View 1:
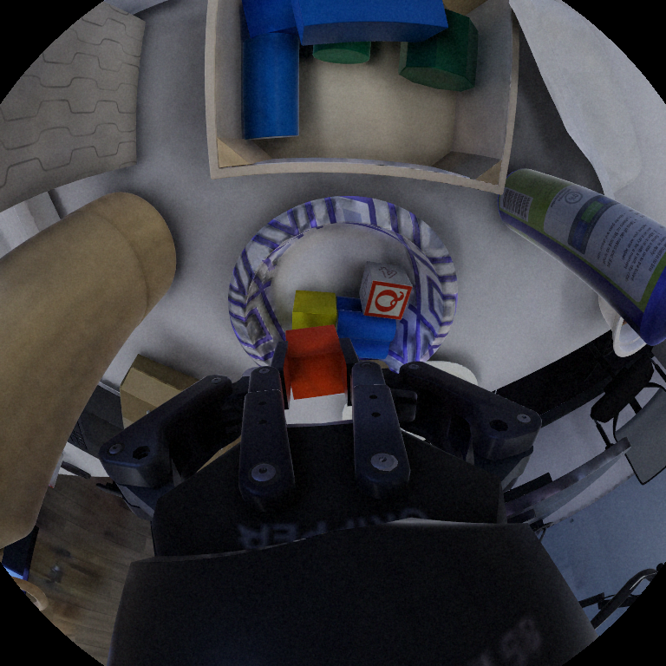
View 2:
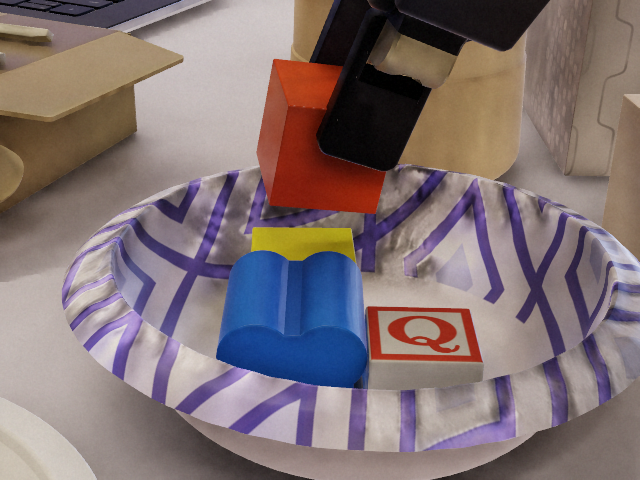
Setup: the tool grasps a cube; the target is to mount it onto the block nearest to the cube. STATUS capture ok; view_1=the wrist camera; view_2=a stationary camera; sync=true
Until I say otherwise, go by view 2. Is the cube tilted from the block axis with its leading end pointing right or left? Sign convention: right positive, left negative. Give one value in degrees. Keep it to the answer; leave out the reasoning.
-10
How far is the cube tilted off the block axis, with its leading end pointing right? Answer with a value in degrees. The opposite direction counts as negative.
-10
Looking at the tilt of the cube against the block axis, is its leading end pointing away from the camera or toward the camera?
Away
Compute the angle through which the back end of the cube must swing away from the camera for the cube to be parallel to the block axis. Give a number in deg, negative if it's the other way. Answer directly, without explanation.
6
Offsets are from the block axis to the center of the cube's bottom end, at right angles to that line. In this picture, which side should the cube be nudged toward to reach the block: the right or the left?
It should be nudged toward the left.
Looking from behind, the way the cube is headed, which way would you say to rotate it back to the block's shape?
Clockwise.
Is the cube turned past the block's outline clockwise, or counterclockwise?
counterclockwise
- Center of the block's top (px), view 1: (313, 331)
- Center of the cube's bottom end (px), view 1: (312, 347)
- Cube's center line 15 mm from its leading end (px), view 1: (314, 361)
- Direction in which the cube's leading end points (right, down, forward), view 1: [-0.16, -0.49, 0.86]
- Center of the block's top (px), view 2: (303, 248)
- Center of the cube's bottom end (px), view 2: (314, 182)
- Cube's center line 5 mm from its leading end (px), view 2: (317, 166)
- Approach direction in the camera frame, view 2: [-0.02, 0.90, 0.44]
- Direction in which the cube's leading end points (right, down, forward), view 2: [-0.19, 0.84, 0.51]
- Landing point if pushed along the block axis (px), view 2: (312, 247)
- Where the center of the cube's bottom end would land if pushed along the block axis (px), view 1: (312, 328)
